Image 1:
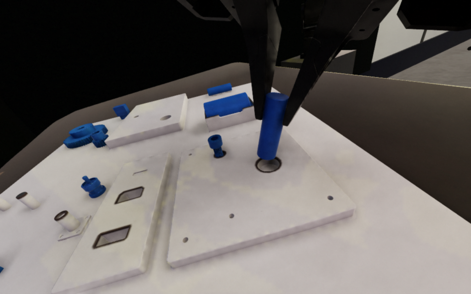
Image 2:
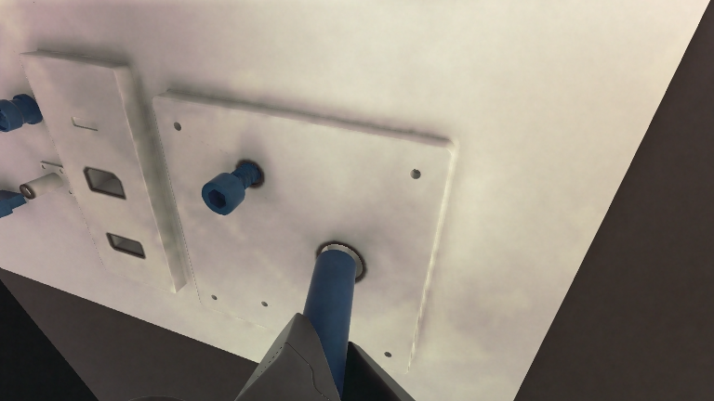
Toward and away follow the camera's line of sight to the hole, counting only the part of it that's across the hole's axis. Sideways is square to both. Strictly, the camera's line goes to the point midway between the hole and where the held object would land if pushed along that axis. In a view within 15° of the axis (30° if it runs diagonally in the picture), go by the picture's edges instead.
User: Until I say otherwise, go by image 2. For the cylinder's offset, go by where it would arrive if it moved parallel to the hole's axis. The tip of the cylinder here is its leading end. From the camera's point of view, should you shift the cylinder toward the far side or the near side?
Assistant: The far side
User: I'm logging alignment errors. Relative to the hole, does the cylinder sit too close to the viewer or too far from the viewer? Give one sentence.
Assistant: It sits too close to the viewer.
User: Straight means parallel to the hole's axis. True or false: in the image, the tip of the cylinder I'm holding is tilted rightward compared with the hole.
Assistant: False
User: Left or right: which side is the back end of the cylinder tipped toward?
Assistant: Right
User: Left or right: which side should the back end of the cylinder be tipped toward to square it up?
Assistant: Left
